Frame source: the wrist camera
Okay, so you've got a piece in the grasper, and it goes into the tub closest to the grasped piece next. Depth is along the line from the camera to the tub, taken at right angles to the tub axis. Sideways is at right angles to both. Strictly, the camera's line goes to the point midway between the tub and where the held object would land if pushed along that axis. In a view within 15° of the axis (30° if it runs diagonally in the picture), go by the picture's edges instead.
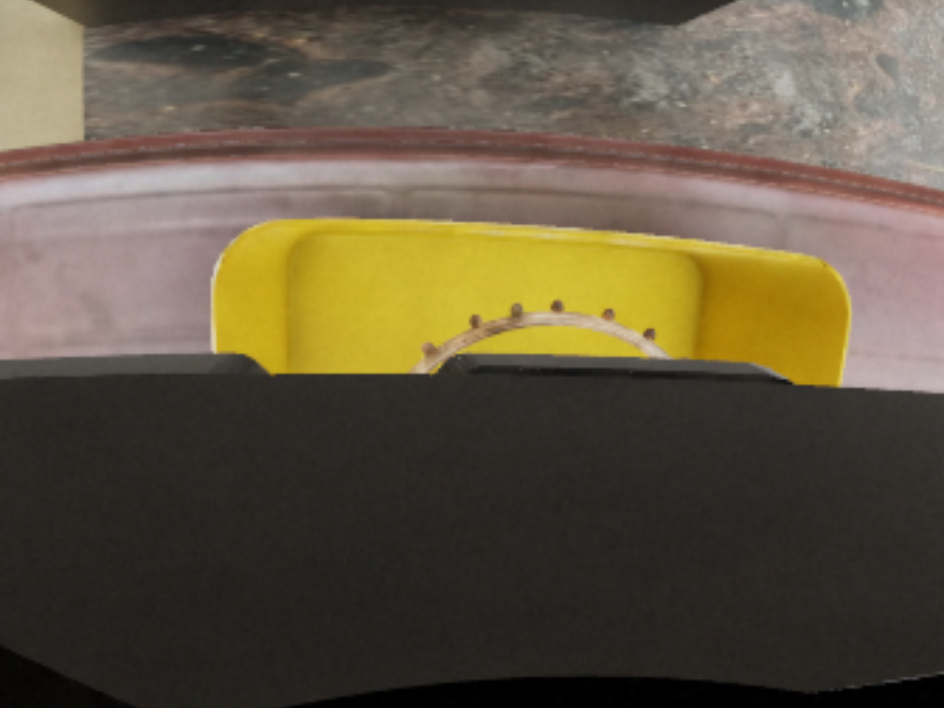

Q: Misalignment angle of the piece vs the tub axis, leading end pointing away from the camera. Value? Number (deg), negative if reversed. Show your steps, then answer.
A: If it were straight, the piece would be seen about 27° from end-on
It's seen about 28° from end-on
Its back end leans 28 - 27 = 1° away from the camera, so its leading end points toward the camera
So: -1

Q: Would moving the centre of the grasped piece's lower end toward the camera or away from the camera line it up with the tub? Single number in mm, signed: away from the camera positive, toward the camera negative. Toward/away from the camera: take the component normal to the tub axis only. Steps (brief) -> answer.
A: Leading end at (542, 494), tub at (551, 447)
Gap along the axis ≈ 32.6 mm
Pushed straight in, it lands at (505, 425)
Its miss has a component of 42.3 px toward the camera
Scale that way ≈ 4.89 px/mm
Offset = 42.3 / 4.89 = 8.7 mm
So: 8.7

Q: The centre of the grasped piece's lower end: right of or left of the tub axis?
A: Left
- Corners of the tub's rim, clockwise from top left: (218, 225), (855, 269), (782, 613), (237, 623)
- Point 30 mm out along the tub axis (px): (593, 512)
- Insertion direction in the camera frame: [-0.07, -0.36, 0.93]
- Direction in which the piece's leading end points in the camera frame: [-0.07, -0.38, 0.92]
